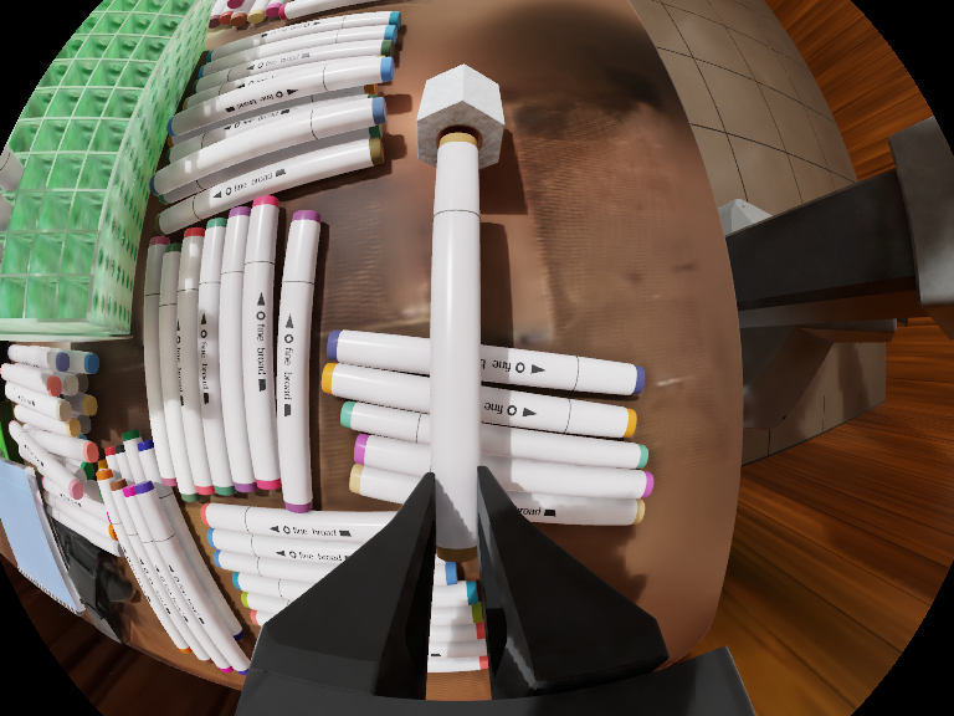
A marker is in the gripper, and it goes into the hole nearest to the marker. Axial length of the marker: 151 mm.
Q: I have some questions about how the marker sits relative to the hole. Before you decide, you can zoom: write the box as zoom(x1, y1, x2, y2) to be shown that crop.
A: zoom(370, 100, 550, 280)
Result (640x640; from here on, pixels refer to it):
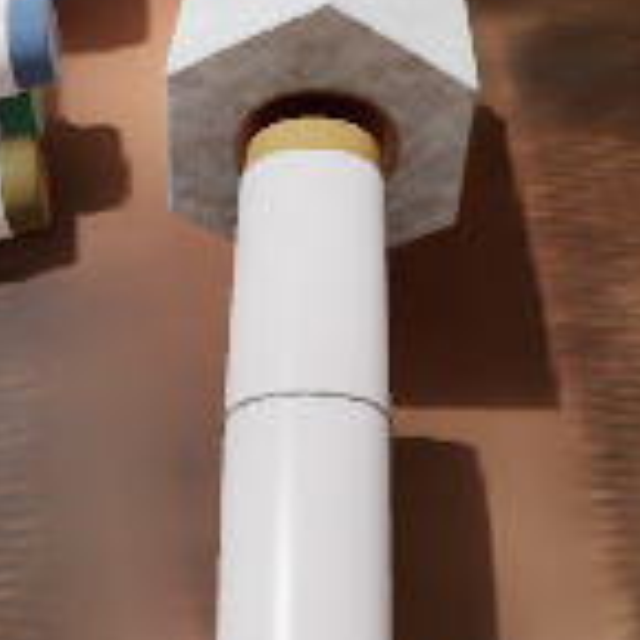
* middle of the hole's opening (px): (316, 149)
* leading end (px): (313, 150)
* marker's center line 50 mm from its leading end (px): (305, 554)
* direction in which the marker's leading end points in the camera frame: [0.00, -1.00, 0.10]
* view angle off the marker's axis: 50°
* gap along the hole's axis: 5.9 mm
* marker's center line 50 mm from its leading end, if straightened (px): (302, 457)
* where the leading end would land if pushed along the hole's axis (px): (314, 124)
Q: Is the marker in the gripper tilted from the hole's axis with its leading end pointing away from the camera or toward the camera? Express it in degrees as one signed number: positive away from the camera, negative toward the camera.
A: -18
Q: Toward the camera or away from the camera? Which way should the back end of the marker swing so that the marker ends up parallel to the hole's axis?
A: toward
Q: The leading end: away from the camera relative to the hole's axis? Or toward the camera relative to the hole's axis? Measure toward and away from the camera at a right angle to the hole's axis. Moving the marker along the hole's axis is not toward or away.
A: toward
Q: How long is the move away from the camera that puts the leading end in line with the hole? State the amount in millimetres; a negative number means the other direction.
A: 3.5
